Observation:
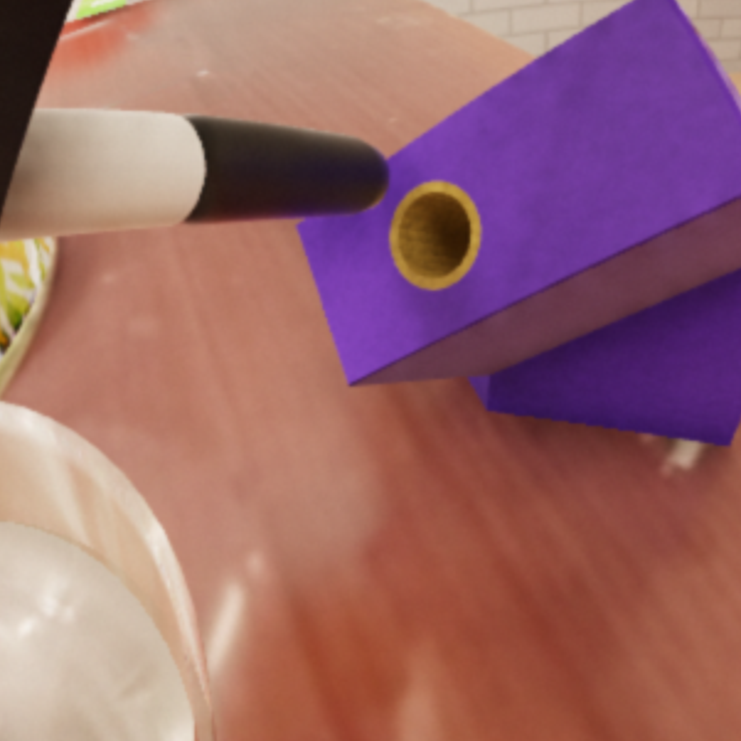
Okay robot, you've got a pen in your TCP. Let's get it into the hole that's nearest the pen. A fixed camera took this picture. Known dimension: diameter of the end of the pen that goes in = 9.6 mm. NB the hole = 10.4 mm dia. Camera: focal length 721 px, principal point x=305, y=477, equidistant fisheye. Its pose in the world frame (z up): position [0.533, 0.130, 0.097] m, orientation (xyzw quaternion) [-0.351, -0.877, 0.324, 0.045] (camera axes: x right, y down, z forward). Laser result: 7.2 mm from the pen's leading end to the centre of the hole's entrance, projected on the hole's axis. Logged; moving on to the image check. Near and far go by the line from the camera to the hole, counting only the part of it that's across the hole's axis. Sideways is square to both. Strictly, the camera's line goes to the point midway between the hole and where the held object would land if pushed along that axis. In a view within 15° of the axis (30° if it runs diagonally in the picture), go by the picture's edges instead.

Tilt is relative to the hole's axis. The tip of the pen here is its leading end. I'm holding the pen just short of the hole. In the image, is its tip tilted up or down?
Up
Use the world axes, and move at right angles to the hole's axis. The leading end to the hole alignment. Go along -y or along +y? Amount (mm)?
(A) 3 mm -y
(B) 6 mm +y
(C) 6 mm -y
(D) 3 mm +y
B
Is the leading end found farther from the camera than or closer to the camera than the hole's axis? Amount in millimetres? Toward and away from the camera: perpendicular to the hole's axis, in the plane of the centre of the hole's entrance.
Farther, 6 mm
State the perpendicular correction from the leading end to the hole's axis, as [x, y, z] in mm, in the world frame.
[2.2, 6.5, -3.3]
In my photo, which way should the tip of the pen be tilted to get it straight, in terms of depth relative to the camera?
Toward the camera
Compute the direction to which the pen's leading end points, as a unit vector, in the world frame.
[-0.86, -0.13, -0.49]
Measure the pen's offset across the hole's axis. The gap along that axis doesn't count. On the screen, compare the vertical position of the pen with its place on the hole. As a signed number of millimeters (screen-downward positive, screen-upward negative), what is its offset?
-5 mm
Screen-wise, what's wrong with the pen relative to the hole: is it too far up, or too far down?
It's too far up on the screen.
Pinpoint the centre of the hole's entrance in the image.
x=433, y=234
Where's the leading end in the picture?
x=366, y=177
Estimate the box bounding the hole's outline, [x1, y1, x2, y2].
[397, 191, 471, 278]
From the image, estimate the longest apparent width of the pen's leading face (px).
69 px
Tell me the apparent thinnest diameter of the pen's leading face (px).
58 px
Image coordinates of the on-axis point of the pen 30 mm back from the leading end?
x=158, y=170
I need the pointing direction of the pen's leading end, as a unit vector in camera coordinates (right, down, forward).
[0.64, -0.29, 0.72]
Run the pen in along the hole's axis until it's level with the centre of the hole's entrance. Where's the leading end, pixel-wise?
x=404, y=186
